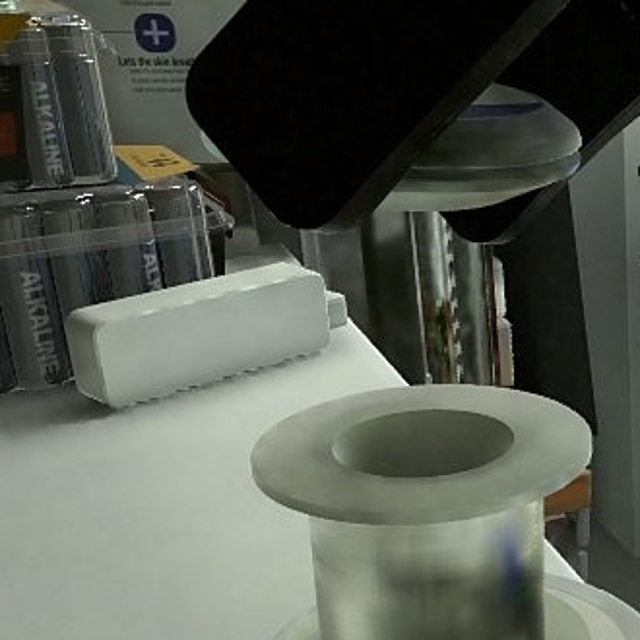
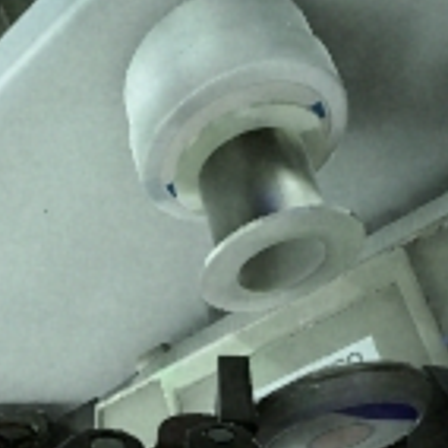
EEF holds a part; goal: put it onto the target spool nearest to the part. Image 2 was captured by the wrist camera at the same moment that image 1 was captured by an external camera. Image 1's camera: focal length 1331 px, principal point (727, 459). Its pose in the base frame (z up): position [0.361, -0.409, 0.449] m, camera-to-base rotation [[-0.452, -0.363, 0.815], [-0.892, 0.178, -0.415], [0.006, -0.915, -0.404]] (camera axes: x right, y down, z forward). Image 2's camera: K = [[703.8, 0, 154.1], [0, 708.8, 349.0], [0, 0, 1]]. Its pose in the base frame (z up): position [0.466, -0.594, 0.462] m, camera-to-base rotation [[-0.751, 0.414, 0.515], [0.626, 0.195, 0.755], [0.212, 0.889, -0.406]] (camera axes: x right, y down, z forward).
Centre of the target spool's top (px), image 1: (423, 440)
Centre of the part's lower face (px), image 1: (397, 185)
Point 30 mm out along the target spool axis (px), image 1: (402, 216)
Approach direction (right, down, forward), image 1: [-0.01, 0.91, 0.40]
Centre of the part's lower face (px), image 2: (325, 392)
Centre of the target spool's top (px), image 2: (282, 266)
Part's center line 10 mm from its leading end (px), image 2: (338, 433)
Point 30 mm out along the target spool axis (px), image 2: (319, 377)
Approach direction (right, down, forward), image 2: [-0.21, -0.89, 0.41]
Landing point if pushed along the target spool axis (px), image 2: (282, 267)
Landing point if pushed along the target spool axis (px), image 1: (421, 440)
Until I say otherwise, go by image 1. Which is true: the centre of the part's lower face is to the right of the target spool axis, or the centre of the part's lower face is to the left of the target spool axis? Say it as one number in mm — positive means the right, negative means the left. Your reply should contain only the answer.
0
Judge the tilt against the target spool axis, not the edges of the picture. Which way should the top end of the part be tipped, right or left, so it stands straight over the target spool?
It should be tipped left.
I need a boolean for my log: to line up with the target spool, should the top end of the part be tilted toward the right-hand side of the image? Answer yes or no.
no
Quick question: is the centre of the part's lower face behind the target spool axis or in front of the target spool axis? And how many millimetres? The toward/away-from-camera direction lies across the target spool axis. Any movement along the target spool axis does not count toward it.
0 mm
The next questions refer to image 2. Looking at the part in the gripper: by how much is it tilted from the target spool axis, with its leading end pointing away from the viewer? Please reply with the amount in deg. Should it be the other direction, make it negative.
6
